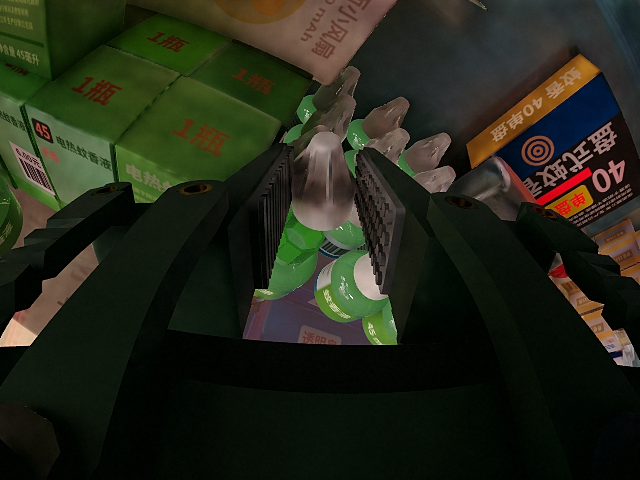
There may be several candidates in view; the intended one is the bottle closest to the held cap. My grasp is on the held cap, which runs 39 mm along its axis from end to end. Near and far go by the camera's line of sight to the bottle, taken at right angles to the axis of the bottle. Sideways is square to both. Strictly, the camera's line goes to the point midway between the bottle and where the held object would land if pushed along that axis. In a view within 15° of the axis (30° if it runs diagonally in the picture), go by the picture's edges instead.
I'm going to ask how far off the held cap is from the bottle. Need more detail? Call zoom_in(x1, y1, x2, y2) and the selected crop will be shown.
zoom_in(210, 110, 430, 330)
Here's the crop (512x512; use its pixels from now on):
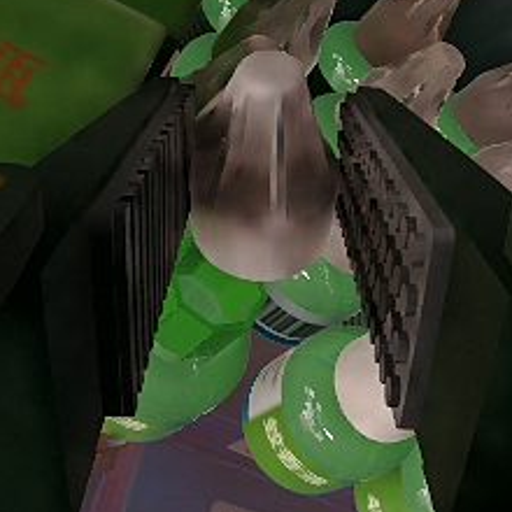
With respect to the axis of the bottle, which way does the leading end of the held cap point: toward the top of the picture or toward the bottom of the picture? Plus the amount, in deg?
22 degrees down
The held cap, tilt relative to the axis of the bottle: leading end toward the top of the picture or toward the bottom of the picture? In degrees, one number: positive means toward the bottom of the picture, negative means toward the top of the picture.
22
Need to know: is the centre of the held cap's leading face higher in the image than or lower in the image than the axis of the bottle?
higher
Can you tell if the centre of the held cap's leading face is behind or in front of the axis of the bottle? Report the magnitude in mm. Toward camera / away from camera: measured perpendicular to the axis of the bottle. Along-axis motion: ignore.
9.3 mm behind
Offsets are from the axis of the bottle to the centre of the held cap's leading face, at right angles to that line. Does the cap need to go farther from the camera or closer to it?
Closer to the camera, by 9.3 mm.
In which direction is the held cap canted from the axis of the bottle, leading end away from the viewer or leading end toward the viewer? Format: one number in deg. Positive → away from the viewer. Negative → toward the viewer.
16
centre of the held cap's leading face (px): [261, 220]
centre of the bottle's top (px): [218, 282]
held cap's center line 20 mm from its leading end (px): [266, 152]
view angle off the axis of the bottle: 37 degrees
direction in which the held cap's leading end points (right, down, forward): [-0.03, 0.46, 0.89]
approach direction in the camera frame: [-0.47, 0.39, 0.79]
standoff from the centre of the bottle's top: 11.1 mm
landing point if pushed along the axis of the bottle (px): [235, 246]
